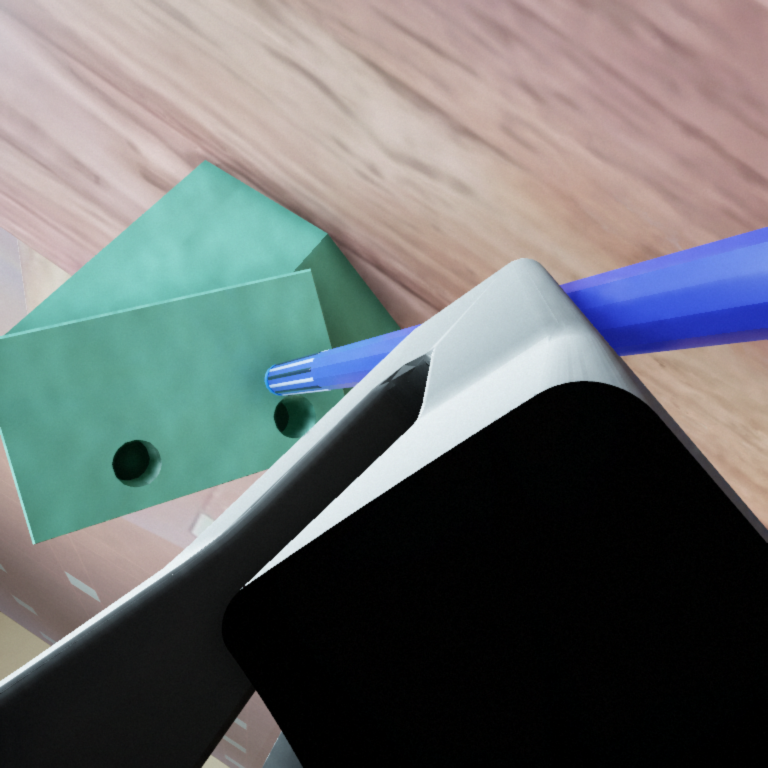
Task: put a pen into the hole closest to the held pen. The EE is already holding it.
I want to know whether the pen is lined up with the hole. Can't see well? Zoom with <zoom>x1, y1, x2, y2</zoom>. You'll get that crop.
<zoom>190, 270, 370, 450</zoom>
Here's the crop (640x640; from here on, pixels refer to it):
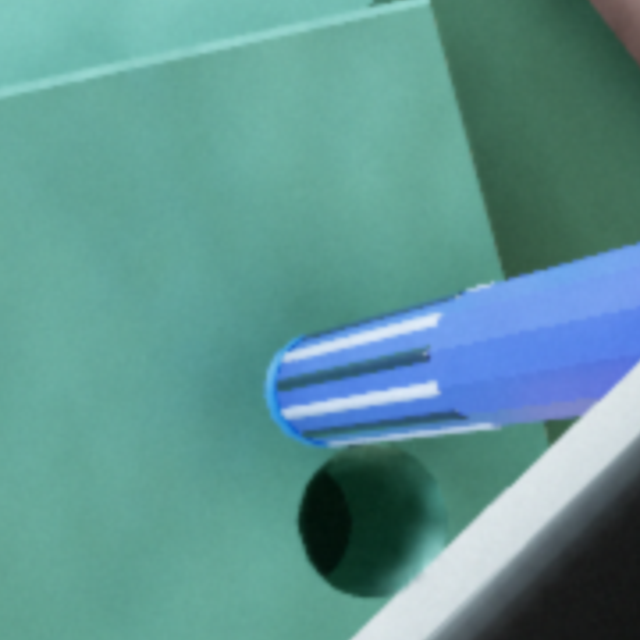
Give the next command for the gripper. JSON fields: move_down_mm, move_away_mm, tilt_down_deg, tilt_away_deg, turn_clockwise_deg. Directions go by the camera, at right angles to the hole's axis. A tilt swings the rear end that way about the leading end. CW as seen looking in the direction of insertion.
{"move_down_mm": 8.1, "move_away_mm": 3.4, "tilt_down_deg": 0, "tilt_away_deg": 3, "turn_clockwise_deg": 0}
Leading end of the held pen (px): (316, 390)
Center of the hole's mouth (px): (373, 521)
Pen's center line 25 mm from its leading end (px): (428, 368)
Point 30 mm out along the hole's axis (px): (545, 515)
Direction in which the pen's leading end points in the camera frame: [-0.36, 0.04, 0.93]
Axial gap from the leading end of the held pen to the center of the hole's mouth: 2.6 mm
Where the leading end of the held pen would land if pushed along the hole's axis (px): (304, 393)
